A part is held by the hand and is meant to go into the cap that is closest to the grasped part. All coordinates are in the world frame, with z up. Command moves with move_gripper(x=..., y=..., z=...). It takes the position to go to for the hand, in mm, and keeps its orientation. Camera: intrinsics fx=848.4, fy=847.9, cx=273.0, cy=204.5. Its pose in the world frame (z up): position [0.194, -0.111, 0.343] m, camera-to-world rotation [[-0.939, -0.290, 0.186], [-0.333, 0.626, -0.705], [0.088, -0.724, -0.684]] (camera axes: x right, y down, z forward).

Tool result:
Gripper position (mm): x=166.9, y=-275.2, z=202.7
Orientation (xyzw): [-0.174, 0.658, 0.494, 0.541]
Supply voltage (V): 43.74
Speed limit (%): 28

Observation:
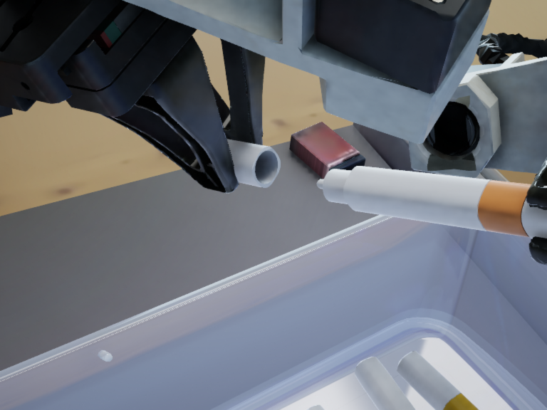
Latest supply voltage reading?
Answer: 43.74 V
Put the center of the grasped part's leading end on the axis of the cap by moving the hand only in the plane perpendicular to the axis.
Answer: move_gripper(x=168.4, y=-274.5, z=205.5)
